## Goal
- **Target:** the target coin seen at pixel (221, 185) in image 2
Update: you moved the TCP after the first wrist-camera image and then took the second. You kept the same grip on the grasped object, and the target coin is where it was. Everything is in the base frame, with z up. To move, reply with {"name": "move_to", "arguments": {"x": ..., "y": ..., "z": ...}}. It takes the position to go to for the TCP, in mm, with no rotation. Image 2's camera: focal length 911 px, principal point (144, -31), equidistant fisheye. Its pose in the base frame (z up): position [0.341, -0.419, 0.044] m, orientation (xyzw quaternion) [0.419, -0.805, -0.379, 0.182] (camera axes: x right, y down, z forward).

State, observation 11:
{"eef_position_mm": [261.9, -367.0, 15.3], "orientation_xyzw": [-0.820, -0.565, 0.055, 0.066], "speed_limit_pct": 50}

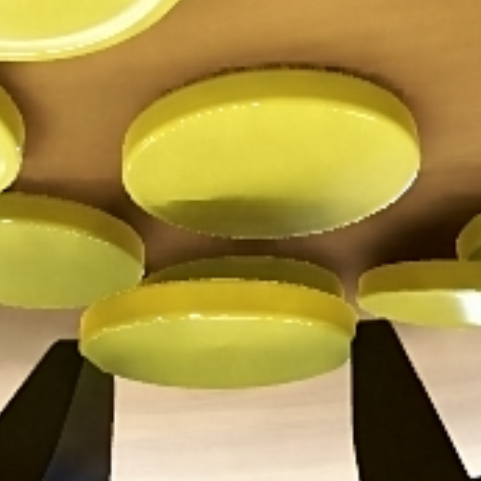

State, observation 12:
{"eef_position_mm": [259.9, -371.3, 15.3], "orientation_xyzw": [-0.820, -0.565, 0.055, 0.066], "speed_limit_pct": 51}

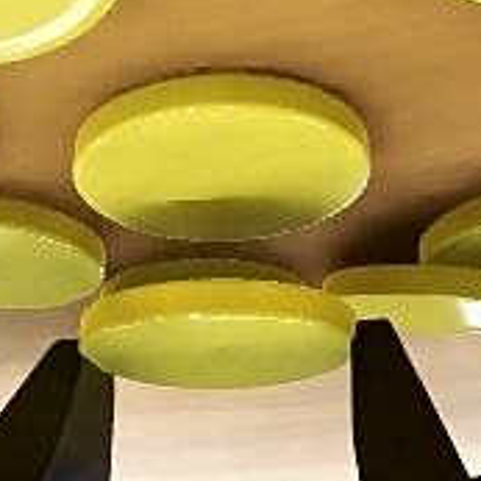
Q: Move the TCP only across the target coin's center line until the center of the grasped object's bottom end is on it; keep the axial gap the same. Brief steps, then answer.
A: Now at [259.9, -371.3, 15.3]
Move by [11.0, -7.2, 0.0]
x: 259.9 + 11.0 = 270.9
y: -371.3 - 7.2 = -378.5
z: 15.3 + 0.0 = 15.3
Answer: {"name": "move_to", "arguments": {"x": 270.9, "y": -378.5, "z": 15.3}}
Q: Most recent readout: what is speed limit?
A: 51%
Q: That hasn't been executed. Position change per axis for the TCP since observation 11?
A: [-2.0, -4.3, 0.0]
